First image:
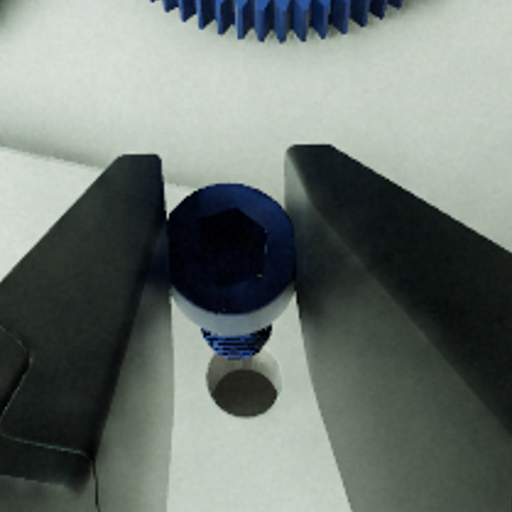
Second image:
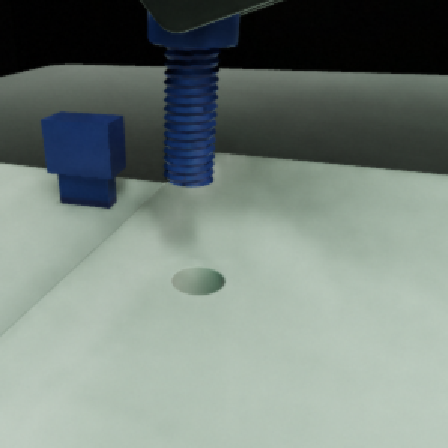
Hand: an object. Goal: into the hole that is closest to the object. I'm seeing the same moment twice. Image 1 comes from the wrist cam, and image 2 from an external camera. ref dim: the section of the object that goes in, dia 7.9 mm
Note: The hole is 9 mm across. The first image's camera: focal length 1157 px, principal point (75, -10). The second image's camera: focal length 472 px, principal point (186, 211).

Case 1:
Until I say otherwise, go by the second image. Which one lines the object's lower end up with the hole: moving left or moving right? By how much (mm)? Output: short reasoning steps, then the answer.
Bottom at (188, 178), hole at (198, 279)
Gap along the axis ≈ 18.7 mm
Pushed straight in, it lands at (188, 280)
Its miss has a component of 10.1 px left
Scale that way ≈ 5.79 px/mm
Offset = 10.1 / 5.79 = 1.7 mm
So: right, 1.7 mm
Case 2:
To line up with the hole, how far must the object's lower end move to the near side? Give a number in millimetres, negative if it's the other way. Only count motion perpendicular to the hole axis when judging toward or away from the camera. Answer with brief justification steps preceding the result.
The second image: bottom at (188, 178), hole at (198, 279)
The first image: bottom at (235, 322), hole at (244, 378)
Let g be the gap along the axis, d the offset away from the second image's camera, and s the offset to the right in the second image
s ≈ -1.7 mm
In the second image it looks 15.6 mm out along the axis: 0.85 g + 0.53 d + 0.01 s = 15.6
In the first image it looks -0.5 mm across the axis (right is positive): 1.0 d + 0.05 s = -0.5
Solving: g = 18.6 mm, d = -0.4 mm
So: -0.4
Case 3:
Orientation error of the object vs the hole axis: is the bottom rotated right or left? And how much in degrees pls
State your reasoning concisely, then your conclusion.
Bottom at (188, 178)
20 mm back along its center line: (192, 43)
If it were straight, that would be at (188, 43)
The difference has a component of 4.1 px right
At about 7.19 px/mm, that's 4.1 / 7.19 = 0.6 mm
Its top leans asin(0.6 / 20) = 2° that way, so its bottom points left
So: left, 2 degrees
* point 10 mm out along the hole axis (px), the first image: (242, 358)
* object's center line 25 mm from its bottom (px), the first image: (229, 255)
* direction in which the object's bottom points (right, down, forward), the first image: [0.14, 0.49, 0.86]
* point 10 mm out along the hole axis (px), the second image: (198, 227)
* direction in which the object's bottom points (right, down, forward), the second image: [-0.03, 0.91, 0.41]
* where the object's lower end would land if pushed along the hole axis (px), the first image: (238, 364)
